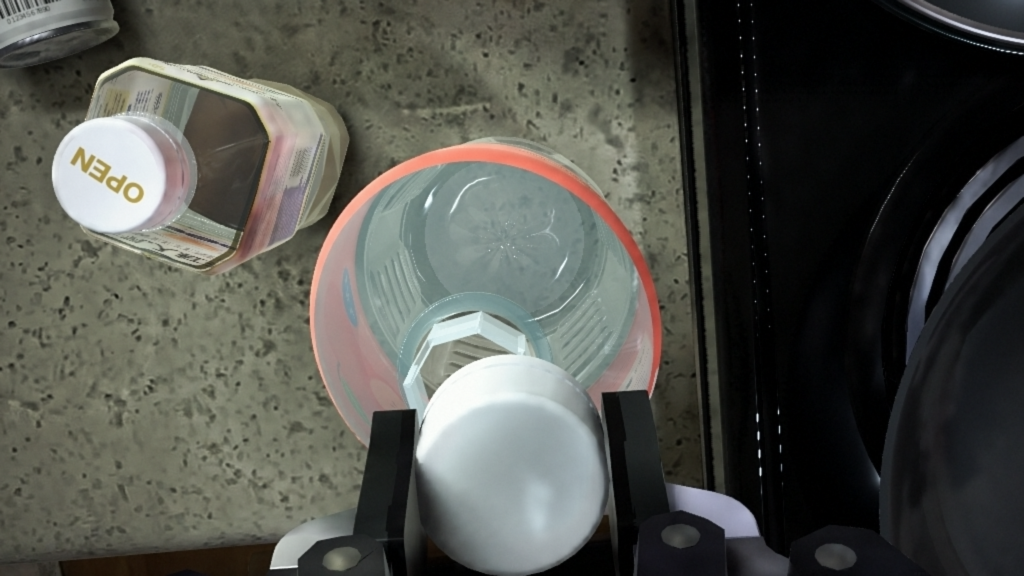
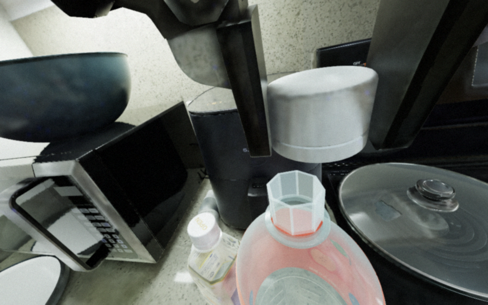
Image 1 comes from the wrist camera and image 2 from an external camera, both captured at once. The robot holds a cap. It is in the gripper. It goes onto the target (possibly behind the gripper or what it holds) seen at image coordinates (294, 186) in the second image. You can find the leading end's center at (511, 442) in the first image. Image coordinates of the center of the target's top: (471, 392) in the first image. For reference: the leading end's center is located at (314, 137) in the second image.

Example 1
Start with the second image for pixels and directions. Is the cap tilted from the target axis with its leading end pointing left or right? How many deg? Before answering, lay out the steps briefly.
Leading end at (314, 137)
20 mm back along its center line: (314, 79)
If it were straight, that would be at (314, 77)
The difference has a component of 1.1 px left
At about 3.63 px/mm, that's 1.1 / 3.63 = 0.3 mm
Its back end leans asin(0.3 / 20) = 1° that way, so its leading end points right
=> 1° right
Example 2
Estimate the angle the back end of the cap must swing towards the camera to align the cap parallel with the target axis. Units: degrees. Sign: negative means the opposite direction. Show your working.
If it were straight, the cap would be seen about 64° from end-on
It's seen about 60° from end-on
Its back end leans 64 - 60 = 4° towards the camera, so its leading end points away from the camera
=> -4
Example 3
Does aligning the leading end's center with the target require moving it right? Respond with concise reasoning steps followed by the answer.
Leading end at (314, 137), target at (294, 186)
Gap along the axis ≈ 25.9 mm
Pushed straight on, it lands at (313, 191)
Its miss has a component of 19.0 px right
Scale that way ≈ 2.38 px/mm
Offset = 19.0 / 2.38 = 8.0 mm
=> No
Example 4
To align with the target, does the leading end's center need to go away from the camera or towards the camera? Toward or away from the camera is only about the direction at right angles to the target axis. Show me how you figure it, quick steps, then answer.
The second image: leading end at (314, 137), target at (294, 186)
The first image: leading end at (511, 442), target at (471, 392)
Let g be the gap along the axis, d the offset away from the second image's camera, and s the offset to the right in the second image
s ≈ 8.0 mm
In the second image it looks 17.4 mm out along the axis: 0.75 g + 0.66 d - 0.04 s = 17.4
In the first image it looks 7.1 mm out along the axis: 0.23 g - 0.96 d - 0.15 s = 7.1
Solving: g = 25.8 mm, d = -2.5 mm
=> Away
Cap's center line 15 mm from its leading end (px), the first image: (509, 475)
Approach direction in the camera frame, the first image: [0.01, -0.14, 0.99]
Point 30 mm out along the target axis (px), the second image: (290, 125)
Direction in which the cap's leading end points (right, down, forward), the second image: [0.22, 0.82, 0.53]
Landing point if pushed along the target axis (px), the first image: (512, 406)
